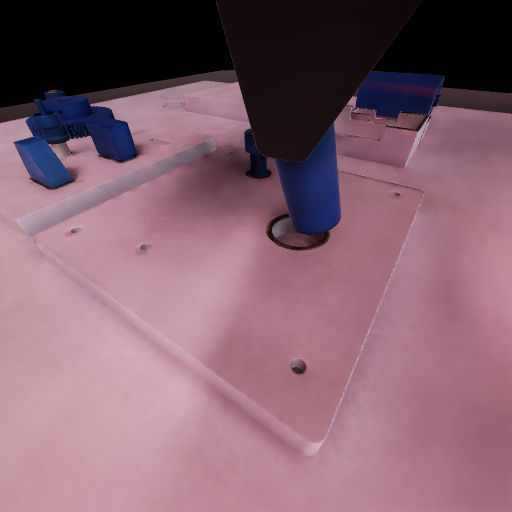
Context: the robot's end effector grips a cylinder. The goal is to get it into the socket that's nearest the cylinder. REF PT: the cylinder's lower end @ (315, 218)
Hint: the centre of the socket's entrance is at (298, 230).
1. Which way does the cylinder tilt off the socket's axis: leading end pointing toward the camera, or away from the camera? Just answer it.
away
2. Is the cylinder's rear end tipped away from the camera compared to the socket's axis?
no
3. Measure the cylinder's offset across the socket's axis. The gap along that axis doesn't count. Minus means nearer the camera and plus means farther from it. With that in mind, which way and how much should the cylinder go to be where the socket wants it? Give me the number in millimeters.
+4.4 mm
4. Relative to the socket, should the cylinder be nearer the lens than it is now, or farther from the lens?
Farther
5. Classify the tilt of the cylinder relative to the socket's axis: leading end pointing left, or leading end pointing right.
right
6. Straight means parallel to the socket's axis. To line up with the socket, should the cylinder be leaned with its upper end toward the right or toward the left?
Its upper end should be leaned toward the right.
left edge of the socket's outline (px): (272, 227)
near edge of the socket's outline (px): (295, 246)
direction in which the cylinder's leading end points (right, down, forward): [0.29, 0.65, 0.70]
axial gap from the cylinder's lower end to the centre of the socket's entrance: 8.6 mm
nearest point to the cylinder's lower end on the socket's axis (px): (300, 209)
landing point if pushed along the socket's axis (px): (312, 239)
